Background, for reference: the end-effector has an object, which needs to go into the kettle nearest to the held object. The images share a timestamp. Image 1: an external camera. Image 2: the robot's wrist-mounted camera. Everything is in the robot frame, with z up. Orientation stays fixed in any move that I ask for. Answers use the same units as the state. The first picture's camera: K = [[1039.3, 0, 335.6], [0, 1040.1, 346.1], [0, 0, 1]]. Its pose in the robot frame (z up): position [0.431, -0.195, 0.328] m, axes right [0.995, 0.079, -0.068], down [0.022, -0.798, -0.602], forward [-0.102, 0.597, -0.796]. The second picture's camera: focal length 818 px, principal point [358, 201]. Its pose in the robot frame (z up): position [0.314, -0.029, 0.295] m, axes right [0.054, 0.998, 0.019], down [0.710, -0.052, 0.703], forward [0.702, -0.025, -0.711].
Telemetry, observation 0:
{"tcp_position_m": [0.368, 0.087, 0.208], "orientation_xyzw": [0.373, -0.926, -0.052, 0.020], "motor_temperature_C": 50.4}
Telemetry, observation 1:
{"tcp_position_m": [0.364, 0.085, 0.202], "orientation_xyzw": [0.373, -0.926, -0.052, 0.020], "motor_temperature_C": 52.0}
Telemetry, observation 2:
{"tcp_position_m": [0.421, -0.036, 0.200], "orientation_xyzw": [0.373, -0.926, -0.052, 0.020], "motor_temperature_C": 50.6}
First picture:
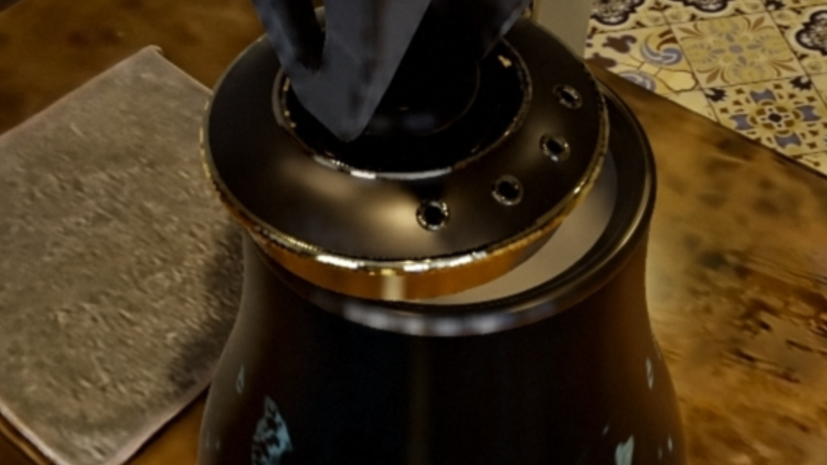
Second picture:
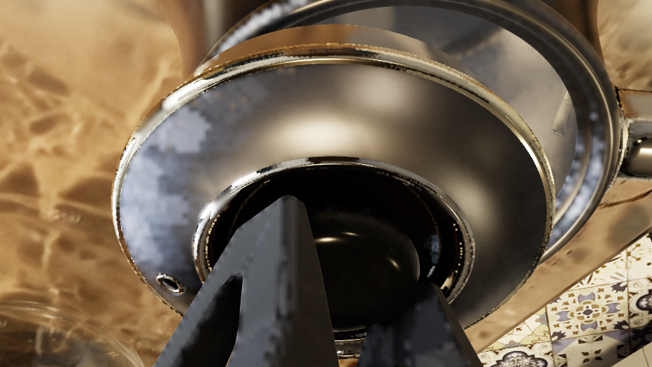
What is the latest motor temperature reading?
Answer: 50.6 C
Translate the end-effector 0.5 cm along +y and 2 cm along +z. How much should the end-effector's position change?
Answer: [0.000, 0.005, 0.020]
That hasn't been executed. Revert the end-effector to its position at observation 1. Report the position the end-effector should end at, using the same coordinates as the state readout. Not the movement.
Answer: [0.364, 0.085, 0.202]
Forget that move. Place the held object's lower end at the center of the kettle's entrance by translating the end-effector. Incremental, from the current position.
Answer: [0.008, 0.012, -0.008]
